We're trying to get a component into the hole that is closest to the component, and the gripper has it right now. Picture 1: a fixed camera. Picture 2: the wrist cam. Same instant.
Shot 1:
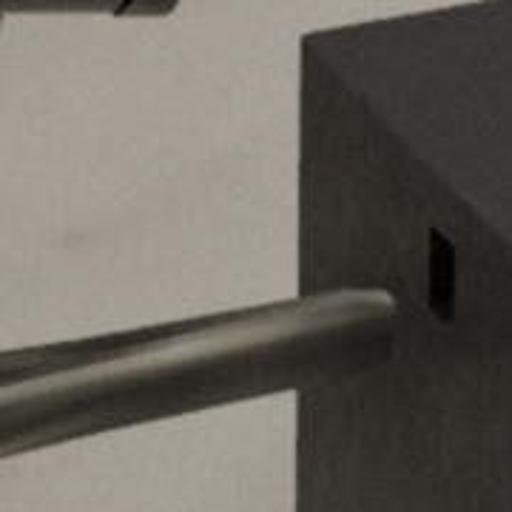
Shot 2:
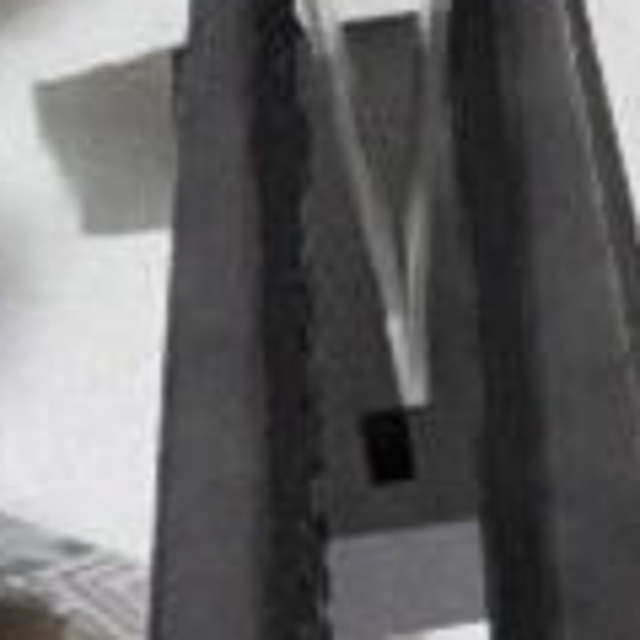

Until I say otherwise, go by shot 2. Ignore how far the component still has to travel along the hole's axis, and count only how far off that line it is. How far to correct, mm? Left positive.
4 mm

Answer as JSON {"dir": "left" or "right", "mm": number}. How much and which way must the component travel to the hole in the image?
{"dir": "left", "mm": 4}

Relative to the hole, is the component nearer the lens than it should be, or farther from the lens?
Farther
